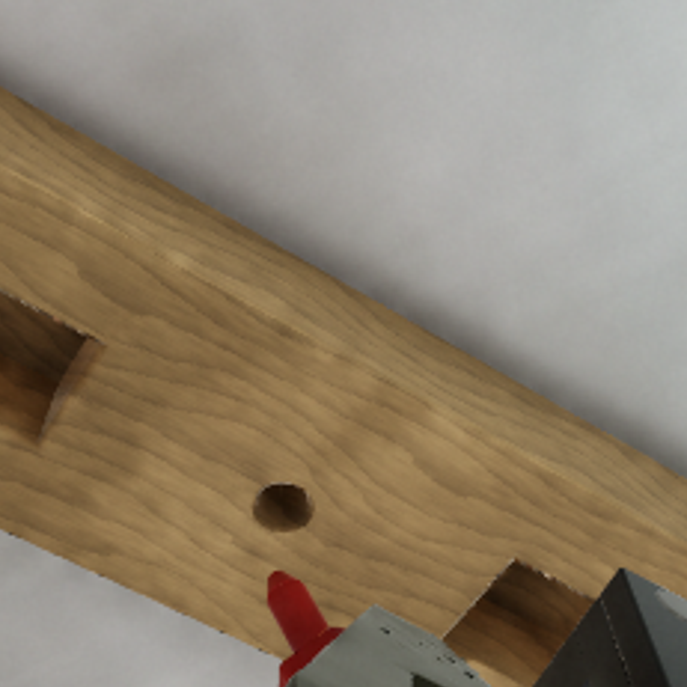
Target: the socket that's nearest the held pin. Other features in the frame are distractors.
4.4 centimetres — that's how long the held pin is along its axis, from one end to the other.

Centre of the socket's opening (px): (282, 507)
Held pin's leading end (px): (275, 576)
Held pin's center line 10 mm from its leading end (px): (298, 616)
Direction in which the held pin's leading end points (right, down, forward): [-0.42, -0.50, 0.76]
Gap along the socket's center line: 13.1 mm

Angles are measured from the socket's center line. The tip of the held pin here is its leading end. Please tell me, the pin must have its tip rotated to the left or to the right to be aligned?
To the right.

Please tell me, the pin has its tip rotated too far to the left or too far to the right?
Too far to the left.

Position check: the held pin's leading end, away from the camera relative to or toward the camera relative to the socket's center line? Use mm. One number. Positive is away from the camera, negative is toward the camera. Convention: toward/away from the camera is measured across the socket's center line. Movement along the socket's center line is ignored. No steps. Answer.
4.4

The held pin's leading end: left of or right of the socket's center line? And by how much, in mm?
Left, 0.2 mm
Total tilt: 24 degrees
